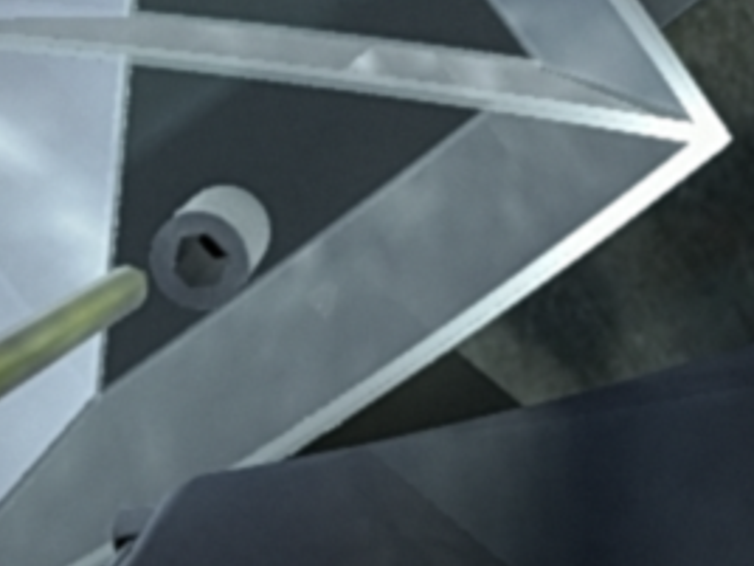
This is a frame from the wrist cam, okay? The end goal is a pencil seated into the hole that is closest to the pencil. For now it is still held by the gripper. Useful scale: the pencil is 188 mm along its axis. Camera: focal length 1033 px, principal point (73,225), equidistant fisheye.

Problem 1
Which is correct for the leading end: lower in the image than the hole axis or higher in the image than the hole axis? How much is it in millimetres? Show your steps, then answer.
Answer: Leading end at (149,273), hole at (198,261)
Gap along the axis ≈ 33.0 mm
Pushed straight in, it lands at (185,238)
Its miss has a component of 21.7 px toward the top of the picture
Scale that way ≈ 4.35 px/mm
Offset = 21.7 / 4.35 = 5.0 mm
Answer: higher, 5.0 mm

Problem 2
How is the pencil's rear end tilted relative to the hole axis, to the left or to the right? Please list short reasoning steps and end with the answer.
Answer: Leading end at (149,273)
50 mm back along its center line: (36,340)
If it were straight, that would be at (66,353)
The difference has a component of 30.6 px to the left
At about 6.32 px/mm, that's 30.6 / 6.32 = 4.8 mm
Its rear end leans asin(4.8 / 50) = 6° that way, so its leading end points to the right
Answer: left

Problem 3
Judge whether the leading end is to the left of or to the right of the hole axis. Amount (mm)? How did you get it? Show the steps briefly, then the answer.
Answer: Leading end at (149,273), hole at (198,261)
Gap along the axis ≈ 33.0 mm
Pushed straight in, it lands at (185,238)
Its miss has a component of 13.6 px to the left
Scale that way ≈ 4.36 px/mm
Offset = 13.6 / 4.36 = 3.1 mm
Answer: left, 3.1 mm
